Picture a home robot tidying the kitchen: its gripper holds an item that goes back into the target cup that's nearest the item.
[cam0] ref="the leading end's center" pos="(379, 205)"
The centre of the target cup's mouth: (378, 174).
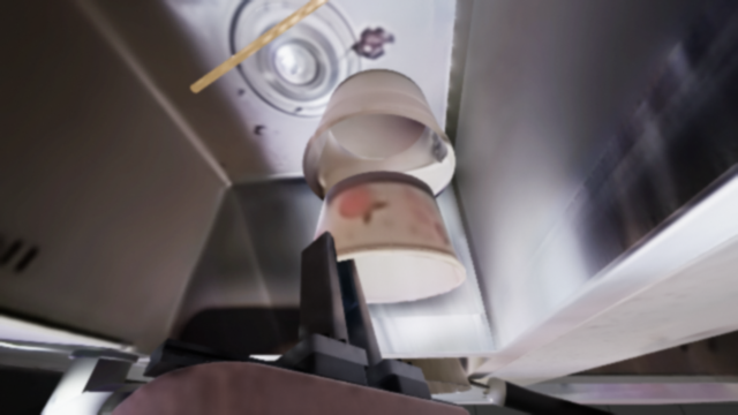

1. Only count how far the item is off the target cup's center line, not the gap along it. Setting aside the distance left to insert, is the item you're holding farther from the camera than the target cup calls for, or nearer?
Farther

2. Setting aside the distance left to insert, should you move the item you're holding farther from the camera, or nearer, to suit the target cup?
Nearer

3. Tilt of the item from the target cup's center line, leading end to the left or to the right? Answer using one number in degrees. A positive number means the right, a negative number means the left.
-1

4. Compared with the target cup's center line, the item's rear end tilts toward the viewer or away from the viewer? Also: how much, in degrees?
5° away

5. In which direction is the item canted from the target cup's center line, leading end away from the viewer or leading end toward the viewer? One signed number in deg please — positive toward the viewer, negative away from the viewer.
5

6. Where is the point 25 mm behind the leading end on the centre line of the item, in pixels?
(380, 232)

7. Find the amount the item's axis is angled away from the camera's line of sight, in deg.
58

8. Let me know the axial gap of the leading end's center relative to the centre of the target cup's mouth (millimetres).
27.8

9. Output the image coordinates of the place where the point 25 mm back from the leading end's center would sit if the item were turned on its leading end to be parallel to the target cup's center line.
(379, 231)

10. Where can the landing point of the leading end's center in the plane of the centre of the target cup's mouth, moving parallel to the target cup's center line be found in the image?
(378, 180)
